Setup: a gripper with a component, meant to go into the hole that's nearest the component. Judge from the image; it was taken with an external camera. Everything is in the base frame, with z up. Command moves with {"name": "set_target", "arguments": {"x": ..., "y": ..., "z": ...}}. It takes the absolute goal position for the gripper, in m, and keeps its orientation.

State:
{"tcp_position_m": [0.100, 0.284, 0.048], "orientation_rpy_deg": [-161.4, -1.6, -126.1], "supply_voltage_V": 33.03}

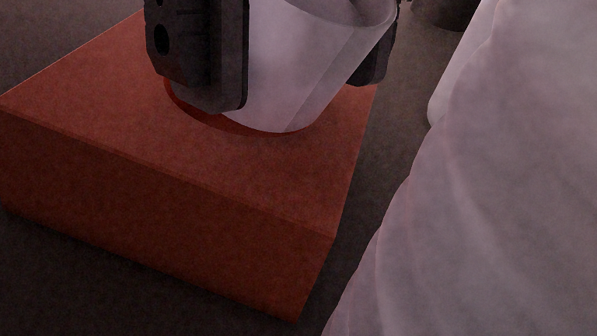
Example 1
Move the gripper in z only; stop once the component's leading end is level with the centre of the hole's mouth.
{"name": "set_target", "arguments": {"x": 0.100, "y": 0.284, "z": 0.042}}

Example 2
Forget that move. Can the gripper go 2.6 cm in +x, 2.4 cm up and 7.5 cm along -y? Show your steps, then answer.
Now at [0.100, 0.284, 0.048]
Move by [0.026, -0.075, 0.024]
x: 0.100 + 0.026 = 0.126
y: 0.284 - 0.075 = 0.209
z: 0.048 + 0.024 = 0.072
Answer: {"name": "set_target", "arguments": {"x": 0.126, "y": 0.209, "z": 0.072}}
